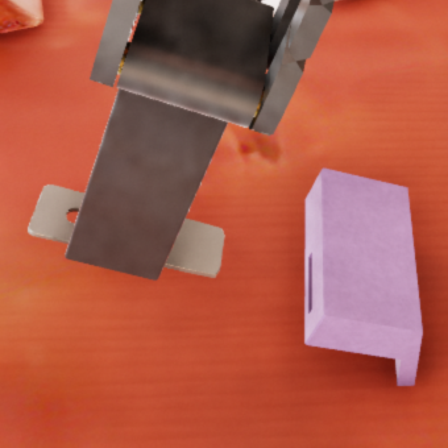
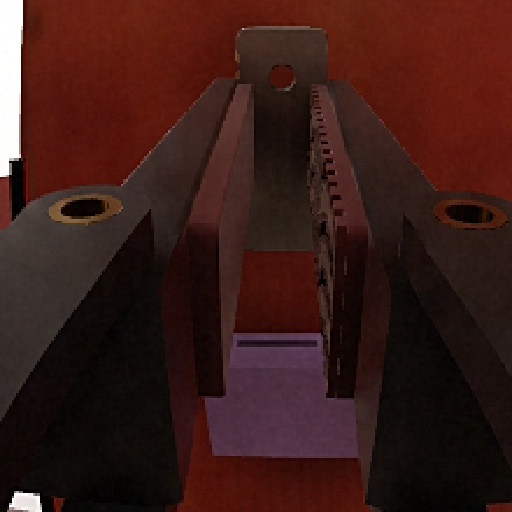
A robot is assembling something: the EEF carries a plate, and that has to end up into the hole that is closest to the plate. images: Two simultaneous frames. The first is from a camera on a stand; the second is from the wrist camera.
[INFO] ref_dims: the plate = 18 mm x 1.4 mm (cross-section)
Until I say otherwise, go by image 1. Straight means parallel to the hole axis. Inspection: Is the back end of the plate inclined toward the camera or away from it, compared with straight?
The back end is inclined 2° away from the camera.
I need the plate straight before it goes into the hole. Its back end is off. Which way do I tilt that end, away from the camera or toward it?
Toward the camera.
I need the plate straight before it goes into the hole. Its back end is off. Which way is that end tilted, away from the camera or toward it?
Away from the camera.
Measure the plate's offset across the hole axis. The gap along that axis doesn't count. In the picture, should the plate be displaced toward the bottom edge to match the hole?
Yes
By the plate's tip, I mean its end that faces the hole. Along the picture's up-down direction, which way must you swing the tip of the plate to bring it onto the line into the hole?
Upward
